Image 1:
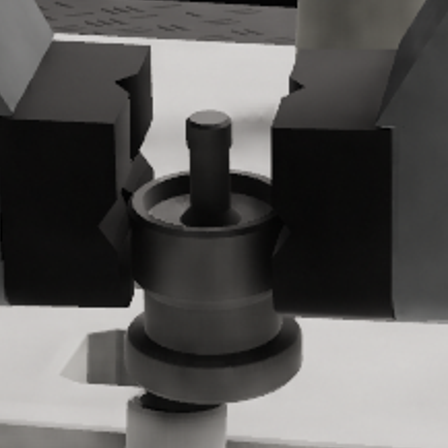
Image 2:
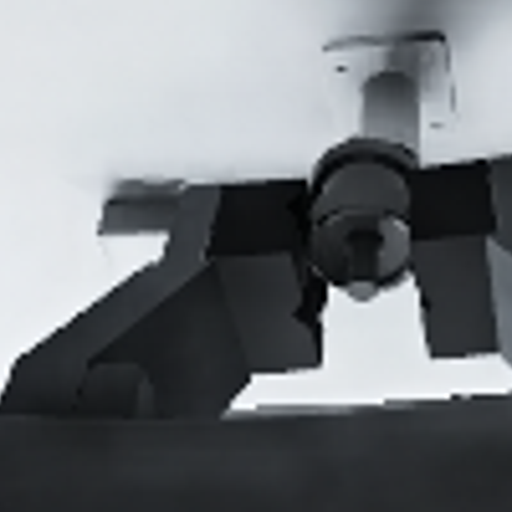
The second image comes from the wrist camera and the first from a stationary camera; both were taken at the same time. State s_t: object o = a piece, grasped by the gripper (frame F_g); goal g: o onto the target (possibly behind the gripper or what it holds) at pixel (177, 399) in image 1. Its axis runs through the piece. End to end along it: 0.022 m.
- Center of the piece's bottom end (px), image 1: (213, 366)
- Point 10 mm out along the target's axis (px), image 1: (181, 282)
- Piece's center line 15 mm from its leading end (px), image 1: (210, 199)
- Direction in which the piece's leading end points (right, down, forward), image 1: [0.05, 0.88, 0.48]
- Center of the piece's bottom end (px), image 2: (367, 183)
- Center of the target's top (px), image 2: (389, 163)
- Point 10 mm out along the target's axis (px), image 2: (388, 218)
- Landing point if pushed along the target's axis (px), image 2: (368, 168)
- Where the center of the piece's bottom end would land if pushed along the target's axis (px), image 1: (212, 400)
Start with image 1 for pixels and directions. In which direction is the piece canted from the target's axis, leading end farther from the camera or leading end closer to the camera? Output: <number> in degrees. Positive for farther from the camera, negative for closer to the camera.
+11
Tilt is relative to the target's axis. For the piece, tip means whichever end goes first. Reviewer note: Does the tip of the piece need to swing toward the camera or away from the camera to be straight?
The tip needs to swing 11° toward the camera.
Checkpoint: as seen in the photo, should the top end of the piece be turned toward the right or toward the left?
right
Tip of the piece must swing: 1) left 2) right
1
